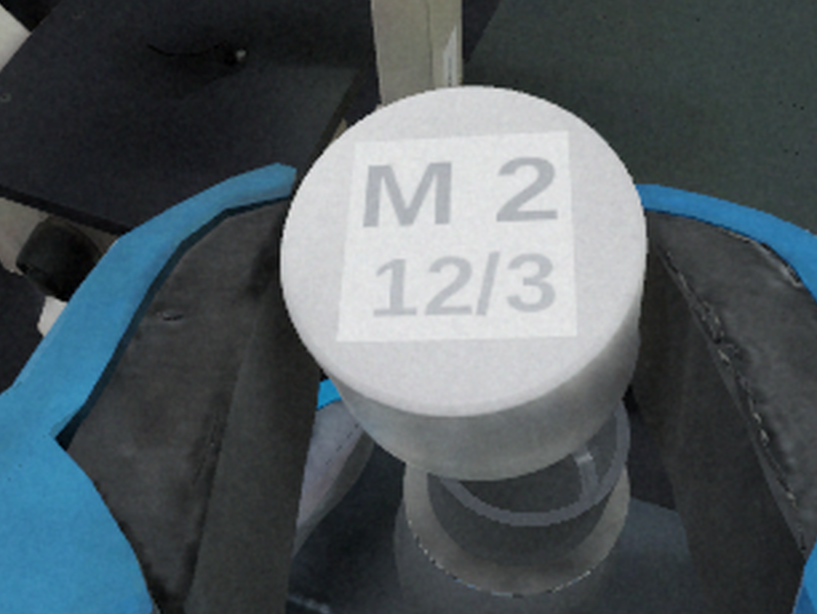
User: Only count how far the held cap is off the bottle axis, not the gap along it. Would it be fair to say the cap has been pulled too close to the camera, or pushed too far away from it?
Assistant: pulled
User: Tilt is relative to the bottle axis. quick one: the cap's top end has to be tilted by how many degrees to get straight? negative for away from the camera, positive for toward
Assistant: -11°
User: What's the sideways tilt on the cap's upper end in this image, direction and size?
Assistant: Left, 6°
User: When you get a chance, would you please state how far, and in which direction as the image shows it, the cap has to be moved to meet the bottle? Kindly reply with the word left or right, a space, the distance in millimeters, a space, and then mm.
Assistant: right 8.6 mm
